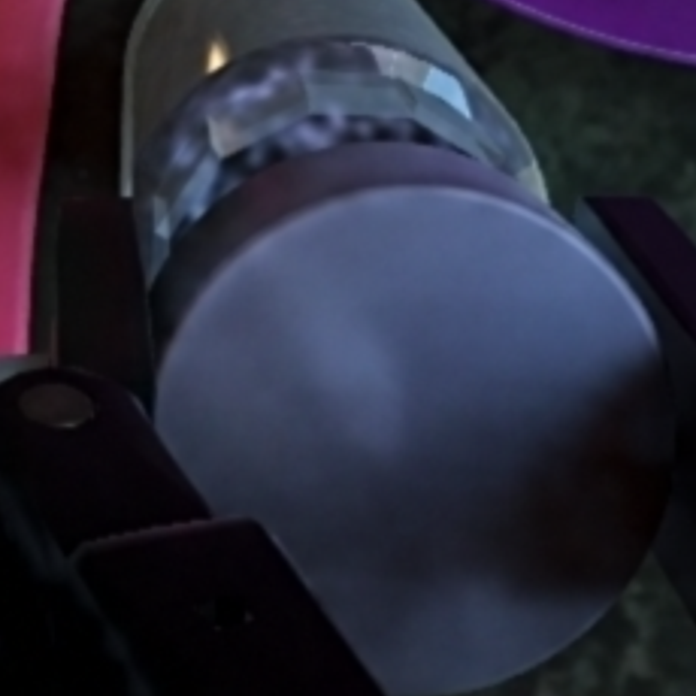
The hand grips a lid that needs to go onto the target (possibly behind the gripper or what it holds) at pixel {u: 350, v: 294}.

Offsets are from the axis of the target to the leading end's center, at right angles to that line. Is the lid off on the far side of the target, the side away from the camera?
Yes
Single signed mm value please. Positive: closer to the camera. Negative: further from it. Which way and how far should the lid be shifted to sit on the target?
5
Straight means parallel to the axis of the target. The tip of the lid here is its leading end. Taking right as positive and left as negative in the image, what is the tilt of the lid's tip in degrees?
-4°
